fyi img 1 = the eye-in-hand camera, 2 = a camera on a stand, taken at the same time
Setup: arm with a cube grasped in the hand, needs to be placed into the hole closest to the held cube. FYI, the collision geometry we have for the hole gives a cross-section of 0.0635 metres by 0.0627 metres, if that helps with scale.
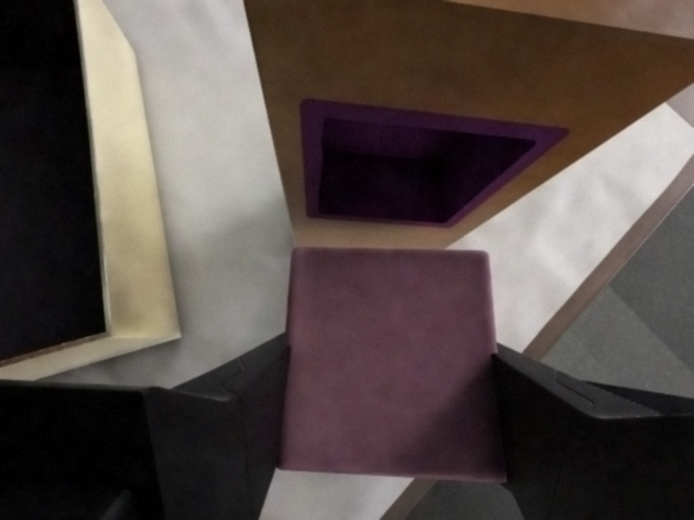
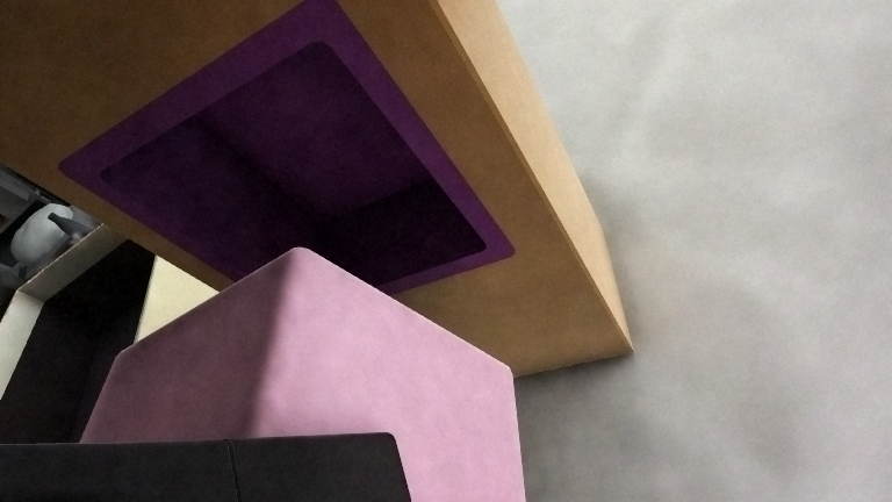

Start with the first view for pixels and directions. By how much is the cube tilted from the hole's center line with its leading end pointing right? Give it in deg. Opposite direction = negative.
0

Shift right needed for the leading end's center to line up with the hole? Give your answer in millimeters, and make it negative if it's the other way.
7.9

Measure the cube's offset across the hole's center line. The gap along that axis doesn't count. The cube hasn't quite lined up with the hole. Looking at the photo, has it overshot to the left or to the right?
It has overshot to the left.

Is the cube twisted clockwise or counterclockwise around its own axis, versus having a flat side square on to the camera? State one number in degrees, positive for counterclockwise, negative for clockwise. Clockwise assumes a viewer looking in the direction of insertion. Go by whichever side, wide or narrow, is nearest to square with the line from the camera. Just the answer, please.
-4

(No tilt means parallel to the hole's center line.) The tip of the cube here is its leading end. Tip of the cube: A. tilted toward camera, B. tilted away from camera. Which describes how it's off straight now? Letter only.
A

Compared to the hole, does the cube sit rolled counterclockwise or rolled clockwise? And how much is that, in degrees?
counterclockwise, 9 deg

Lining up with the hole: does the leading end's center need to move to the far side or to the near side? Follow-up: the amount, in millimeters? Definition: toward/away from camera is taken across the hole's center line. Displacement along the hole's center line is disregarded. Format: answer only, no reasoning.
near side, 15.2 mm
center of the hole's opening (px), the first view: (401, 186)
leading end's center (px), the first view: (381, 267)
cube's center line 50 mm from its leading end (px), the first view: (381, 399)
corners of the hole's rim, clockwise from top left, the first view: (321, 116), (540, 140), (444, 223), (318, 213)
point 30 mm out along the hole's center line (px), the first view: (402, 262)
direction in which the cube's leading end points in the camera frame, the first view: [0.03, -0.97, 0.23]
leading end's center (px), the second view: (324, 358)
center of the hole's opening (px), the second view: (309, 215)
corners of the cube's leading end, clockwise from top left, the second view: (117, 350), (300, 238), (513, 366), (336, 420)
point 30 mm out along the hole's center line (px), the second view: (281, 329)
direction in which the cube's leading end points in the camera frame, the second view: [-0.02, -0.80, 0.60]
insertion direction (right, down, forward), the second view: [0.01, -0.79, 0.62]
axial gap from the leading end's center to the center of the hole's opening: 28.2 mm
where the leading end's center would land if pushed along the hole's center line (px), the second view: (342, 258)
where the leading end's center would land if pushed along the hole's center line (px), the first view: (382, 204)

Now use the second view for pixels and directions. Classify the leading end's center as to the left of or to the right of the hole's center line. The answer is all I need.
right

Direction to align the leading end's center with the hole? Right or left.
left
